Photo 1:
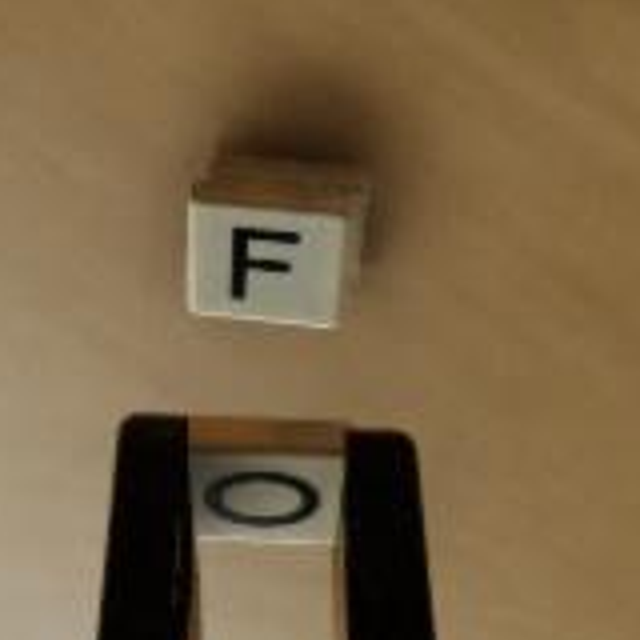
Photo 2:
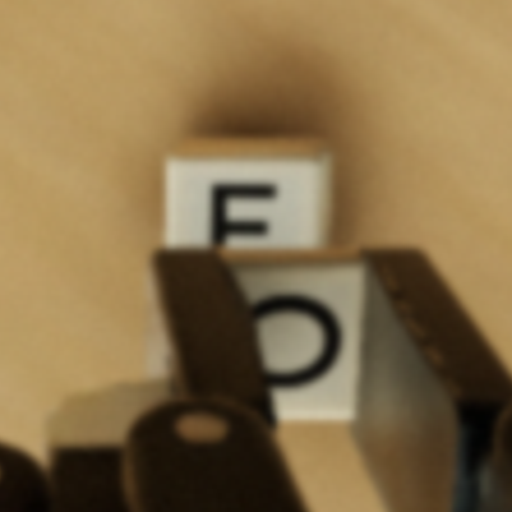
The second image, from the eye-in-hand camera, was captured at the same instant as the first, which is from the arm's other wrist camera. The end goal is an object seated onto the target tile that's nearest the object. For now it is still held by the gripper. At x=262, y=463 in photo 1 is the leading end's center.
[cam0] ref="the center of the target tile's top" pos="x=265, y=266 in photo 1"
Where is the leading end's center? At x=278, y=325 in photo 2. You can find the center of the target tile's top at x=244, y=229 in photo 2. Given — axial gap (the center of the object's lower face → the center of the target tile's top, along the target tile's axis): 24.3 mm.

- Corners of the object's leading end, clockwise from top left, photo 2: x=194, y=245, x=373, y=243, x=359, y=403, x=187, y=405
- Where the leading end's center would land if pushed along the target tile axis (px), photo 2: x=259, y=269
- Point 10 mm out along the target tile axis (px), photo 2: x=250, y=248

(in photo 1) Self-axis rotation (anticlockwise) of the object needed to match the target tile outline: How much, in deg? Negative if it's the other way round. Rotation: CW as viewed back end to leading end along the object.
+0.3
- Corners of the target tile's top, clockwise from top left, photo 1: x=186, y=195, x=353, y=211, x=341, y=333, x=185, y=316

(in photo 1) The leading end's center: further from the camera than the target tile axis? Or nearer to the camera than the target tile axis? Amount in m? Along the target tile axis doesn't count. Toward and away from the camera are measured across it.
Further, 0.005 m
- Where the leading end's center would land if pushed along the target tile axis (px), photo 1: x=280, y=299
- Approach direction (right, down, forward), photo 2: [0.07, -0.18, 0.98]

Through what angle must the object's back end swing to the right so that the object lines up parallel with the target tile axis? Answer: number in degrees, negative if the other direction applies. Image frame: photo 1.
-5.7
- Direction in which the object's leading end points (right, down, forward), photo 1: [0.06, -0.67, 0.74]

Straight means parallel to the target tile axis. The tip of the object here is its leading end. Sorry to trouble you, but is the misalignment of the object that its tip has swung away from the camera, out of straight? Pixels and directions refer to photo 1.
No

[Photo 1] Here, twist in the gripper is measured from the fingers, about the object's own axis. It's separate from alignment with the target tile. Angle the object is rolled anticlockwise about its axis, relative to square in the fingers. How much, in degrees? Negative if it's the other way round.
-0.4

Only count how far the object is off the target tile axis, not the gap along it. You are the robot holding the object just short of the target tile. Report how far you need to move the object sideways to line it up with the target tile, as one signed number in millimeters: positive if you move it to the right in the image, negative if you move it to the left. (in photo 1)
-2 mm
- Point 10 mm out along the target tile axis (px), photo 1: x=257, y=327
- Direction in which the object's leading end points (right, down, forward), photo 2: [-0.02, -0.33, 0.94]

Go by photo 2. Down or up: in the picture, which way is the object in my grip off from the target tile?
down

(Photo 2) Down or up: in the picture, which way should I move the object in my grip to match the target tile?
up
